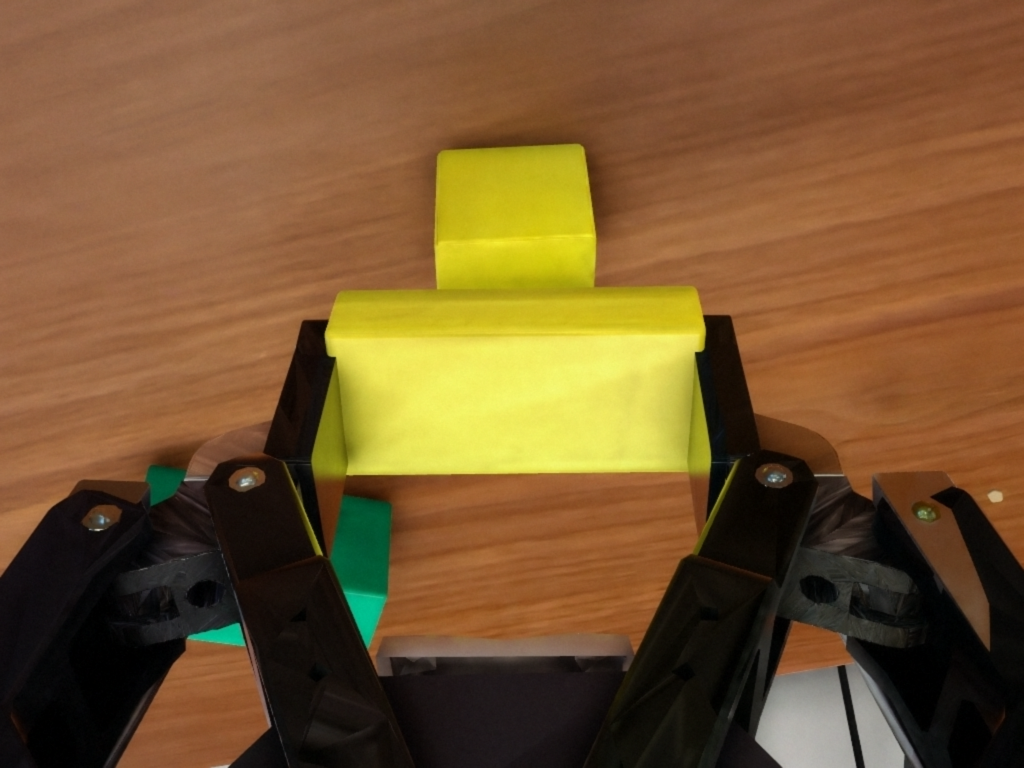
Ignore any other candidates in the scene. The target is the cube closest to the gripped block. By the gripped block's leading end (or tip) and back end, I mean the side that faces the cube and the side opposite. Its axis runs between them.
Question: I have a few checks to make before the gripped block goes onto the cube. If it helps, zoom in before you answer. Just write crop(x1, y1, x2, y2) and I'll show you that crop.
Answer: crop(160, 40, 640, 520)
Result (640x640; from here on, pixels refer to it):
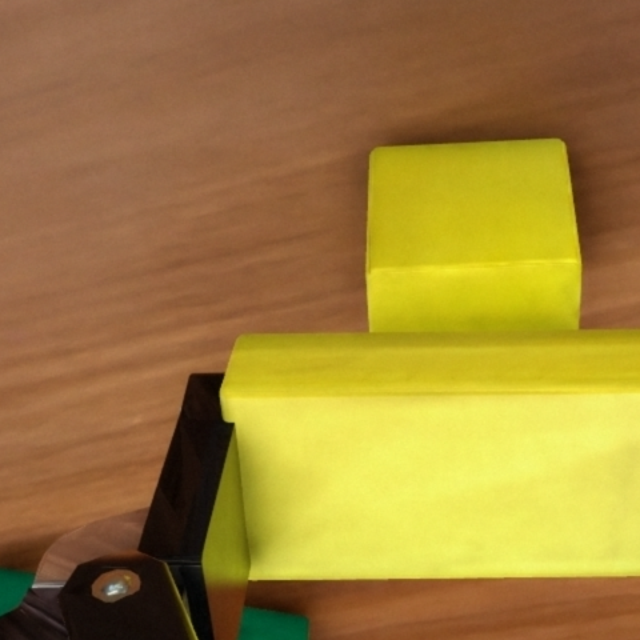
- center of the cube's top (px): x=474, y=348
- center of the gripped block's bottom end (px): x=477, y=425
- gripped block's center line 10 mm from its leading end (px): x=476, y=467
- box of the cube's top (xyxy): [358, 257, 582, 431]
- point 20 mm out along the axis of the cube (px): x=480, y=448
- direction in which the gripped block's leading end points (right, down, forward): [0.02, -0.54, 0.84]
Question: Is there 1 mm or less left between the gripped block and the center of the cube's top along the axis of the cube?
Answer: no
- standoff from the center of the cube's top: 16 mm
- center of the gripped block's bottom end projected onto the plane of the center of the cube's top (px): x=473, y=349
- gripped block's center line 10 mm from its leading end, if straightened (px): x=480, y=479
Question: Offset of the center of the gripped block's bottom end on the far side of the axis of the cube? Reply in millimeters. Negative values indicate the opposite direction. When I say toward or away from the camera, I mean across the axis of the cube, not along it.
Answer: 0
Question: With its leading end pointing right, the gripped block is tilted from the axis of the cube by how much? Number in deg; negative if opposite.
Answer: +3
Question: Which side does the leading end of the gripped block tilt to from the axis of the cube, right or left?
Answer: right
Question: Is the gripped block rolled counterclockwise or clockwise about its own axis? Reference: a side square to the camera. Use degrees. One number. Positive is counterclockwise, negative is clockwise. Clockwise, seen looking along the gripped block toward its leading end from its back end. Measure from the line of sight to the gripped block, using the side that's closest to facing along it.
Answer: +3
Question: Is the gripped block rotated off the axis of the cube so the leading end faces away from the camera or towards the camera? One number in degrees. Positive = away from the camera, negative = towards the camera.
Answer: +11
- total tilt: 12 degrees
